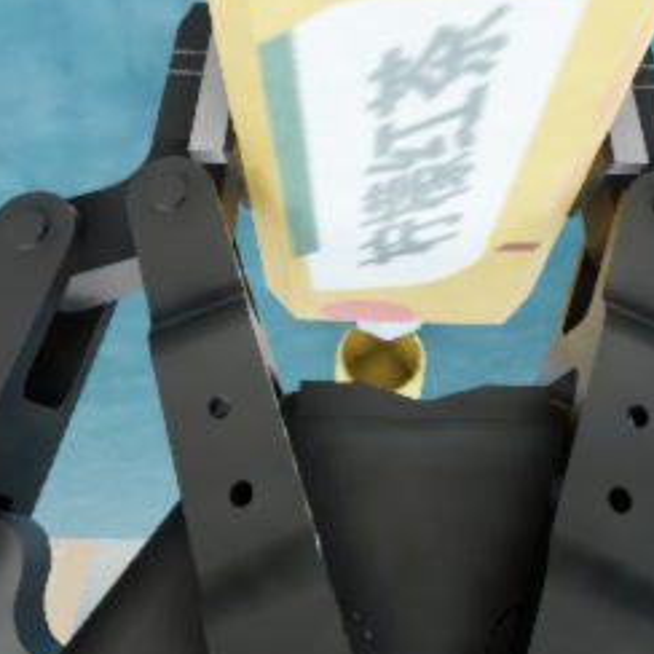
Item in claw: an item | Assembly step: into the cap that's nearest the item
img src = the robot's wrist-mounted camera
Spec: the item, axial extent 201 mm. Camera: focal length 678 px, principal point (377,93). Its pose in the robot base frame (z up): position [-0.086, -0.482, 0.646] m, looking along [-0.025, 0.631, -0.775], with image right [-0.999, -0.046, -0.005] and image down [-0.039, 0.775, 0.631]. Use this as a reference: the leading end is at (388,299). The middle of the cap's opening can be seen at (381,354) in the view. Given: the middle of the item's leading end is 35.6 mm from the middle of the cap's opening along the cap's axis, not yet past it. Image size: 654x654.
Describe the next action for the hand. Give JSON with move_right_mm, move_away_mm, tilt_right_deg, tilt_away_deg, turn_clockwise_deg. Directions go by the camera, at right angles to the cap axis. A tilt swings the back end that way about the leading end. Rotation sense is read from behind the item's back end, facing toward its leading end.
{"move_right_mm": -0.7, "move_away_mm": 3.3, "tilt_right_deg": 0, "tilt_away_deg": 11, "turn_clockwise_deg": 0}
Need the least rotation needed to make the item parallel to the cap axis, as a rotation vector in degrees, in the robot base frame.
[11, 0, -1]
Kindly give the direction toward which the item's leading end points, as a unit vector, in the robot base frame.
[-0.01, 0.98, -0.18]
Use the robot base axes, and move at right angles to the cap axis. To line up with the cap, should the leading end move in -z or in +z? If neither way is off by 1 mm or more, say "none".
-z
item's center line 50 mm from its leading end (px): (397,210)
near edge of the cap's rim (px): (377,391)
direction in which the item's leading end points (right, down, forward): [-0.03, 0.65, 0.76]
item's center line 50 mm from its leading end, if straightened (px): (399,180)
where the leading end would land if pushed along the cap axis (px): (382,364)
